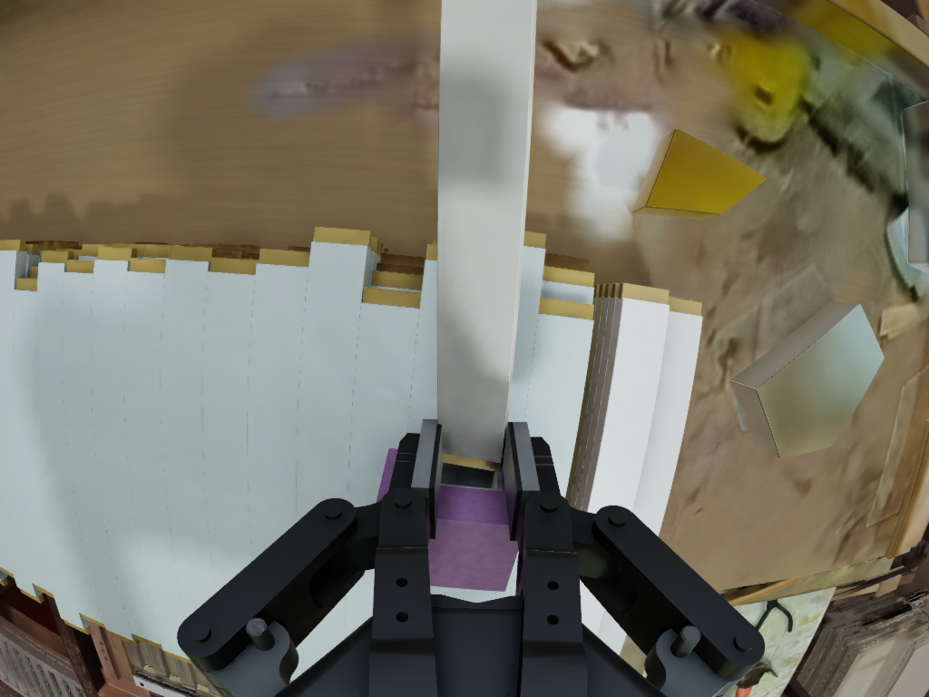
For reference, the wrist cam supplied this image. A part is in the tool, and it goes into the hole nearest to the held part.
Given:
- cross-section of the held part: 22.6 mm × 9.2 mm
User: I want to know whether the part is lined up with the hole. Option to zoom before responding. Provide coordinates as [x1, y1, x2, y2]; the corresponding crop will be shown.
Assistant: [360, 240, 660, 540]
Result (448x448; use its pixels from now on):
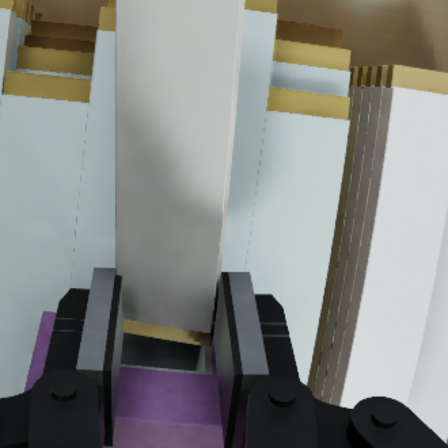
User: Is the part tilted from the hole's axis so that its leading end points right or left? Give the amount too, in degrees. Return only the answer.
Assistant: right, 5 degrees
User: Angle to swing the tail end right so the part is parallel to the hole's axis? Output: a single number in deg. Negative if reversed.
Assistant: 5
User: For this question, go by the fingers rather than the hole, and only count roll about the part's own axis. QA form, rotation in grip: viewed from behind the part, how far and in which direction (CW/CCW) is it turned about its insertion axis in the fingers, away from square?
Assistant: 12° CW
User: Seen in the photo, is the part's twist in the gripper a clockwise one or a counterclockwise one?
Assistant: It's a clockwise twist.
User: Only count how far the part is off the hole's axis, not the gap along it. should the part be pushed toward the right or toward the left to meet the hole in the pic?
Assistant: toward the left
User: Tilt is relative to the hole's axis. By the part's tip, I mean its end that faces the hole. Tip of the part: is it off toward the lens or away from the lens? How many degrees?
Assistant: Away from the lens, 3°
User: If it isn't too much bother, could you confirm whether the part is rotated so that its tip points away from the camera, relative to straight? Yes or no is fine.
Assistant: Yes
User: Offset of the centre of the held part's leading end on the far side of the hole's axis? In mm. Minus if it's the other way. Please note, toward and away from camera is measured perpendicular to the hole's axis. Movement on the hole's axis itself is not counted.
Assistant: -0.1
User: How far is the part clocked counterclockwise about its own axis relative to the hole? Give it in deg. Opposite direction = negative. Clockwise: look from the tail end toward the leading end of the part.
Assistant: -11
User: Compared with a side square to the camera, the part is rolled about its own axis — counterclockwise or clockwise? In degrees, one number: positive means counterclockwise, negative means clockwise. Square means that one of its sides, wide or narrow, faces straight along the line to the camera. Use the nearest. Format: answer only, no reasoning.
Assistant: -10
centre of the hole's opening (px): (152, 349)
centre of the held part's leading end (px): (166, 333)
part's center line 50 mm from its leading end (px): (174, 153)
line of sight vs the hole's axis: 48 degrees
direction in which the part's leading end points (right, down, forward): [-0.03, 0.87, 0.50]
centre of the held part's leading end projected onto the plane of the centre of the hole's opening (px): (163, 351)
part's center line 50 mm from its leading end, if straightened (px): (196, 149)
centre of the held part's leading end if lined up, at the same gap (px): (155, 331)
